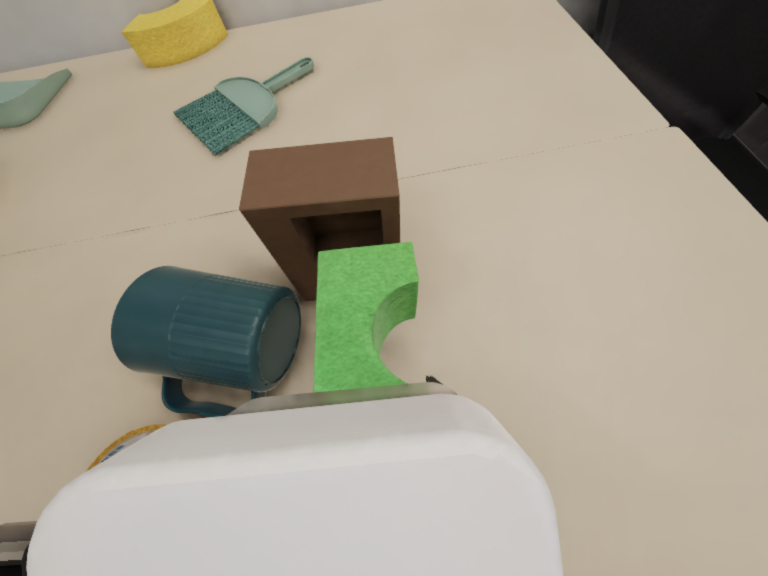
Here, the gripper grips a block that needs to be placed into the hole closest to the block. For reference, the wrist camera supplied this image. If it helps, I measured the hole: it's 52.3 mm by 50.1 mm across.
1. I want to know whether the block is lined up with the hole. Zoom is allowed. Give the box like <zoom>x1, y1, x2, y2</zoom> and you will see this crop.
<zoom>210, 130, 520, 440</zoom>
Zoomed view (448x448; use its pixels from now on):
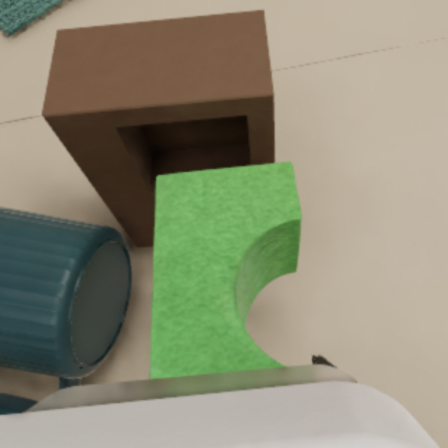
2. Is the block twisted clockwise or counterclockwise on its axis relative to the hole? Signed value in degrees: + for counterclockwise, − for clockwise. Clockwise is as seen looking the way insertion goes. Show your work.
Across its leading end, its midline runs from [170, 207] to [291, 196]
Matched to the hole, that would run from [170, 207] to [291, 196]
So it's rolled about 0°
Answer: 0
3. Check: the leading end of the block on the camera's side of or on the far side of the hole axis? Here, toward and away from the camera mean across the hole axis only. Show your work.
Leading end at [230, 202], hole at [192, 158]
Gap along the axis ≈ 25.2 mm
Pushed straight in, it lands at [228, 152]
Its miss has a component of 5.5 px towards the camera
Scale that way ≈ 1.35 px/mm
Offset = 5.5 / 1.35 = 4.1 mm
Answer: camera's side
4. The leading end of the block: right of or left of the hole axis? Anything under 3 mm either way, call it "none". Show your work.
Leading end at [230, 202], hole at [192, 158]
Gap along the axis ≈ 25.2 mm
Pushed straight in, it lands at [228, 152]
Its miss has a component of 36.3 px right
Scale that way ≈ 2.27 px/mm
Offset = 36.3 / 2.27 = 16.0 mm
Answer: right
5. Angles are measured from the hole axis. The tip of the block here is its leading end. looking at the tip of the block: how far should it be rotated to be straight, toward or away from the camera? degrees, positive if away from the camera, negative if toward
-2°
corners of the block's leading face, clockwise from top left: [155, 173], [292, 160], [290, 224], [182, 234]
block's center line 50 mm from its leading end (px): [237, 319]
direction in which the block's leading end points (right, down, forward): [-0.07, -0.88, 0.48]
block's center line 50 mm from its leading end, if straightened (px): [237, 321]
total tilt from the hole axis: 2 degrees
